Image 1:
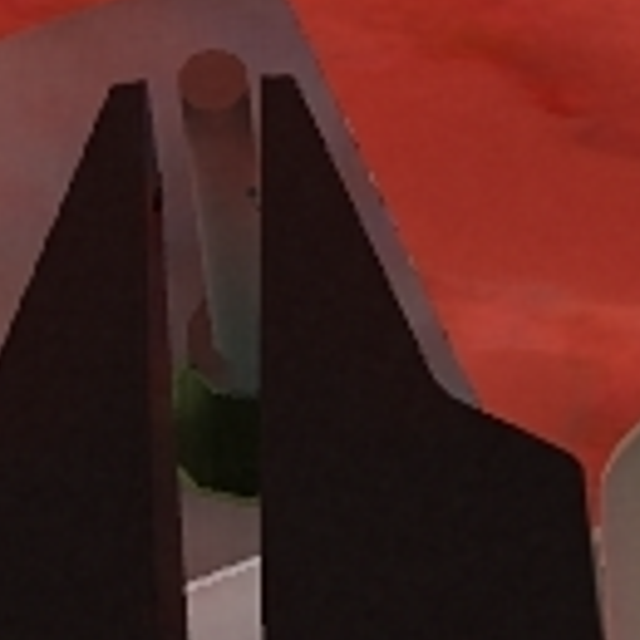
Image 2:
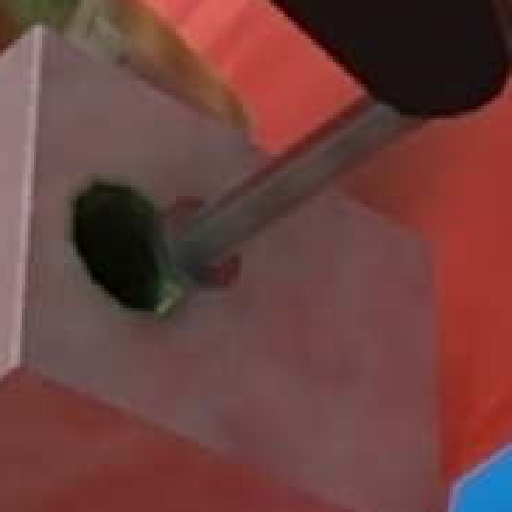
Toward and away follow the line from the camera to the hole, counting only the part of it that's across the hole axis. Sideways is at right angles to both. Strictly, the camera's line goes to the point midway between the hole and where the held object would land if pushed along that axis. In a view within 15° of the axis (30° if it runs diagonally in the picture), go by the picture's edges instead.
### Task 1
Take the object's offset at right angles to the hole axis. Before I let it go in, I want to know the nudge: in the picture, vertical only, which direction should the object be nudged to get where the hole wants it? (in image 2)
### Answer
Up
